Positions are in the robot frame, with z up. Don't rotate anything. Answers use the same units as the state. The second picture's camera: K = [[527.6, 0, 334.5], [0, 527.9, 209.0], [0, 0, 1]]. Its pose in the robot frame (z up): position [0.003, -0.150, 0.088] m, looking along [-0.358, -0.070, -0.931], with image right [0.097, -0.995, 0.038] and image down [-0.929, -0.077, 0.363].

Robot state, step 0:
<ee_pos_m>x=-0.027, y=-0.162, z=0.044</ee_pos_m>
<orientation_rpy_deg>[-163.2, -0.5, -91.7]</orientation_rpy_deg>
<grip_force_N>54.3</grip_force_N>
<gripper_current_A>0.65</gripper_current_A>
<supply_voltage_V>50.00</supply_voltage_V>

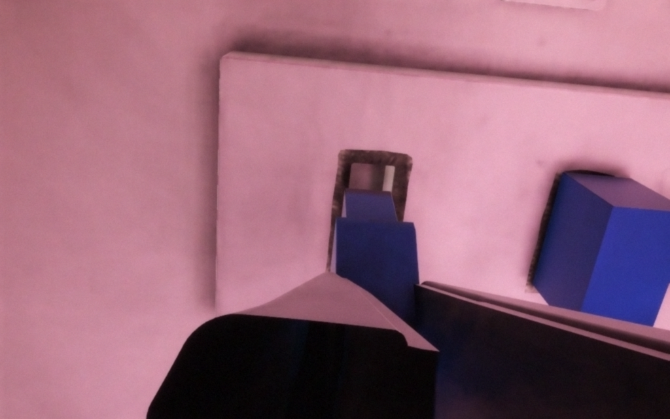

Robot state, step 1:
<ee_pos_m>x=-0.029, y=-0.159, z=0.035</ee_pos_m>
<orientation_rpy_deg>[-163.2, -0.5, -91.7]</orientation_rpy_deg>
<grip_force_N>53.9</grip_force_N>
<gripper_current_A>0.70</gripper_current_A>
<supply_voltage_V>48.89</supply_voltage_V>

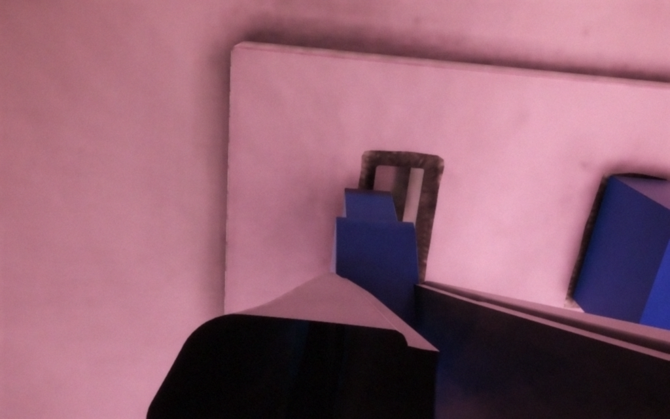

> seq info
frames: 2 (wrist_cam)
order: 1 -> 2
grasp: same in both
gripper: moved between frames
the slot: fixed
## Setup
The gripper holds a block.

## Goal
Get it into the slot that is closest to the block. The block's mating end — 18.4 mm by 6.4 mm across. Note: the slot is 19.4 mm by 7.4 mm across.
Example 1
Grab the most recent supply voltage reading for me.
48.89 V
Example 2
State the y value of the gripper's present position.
-0.159
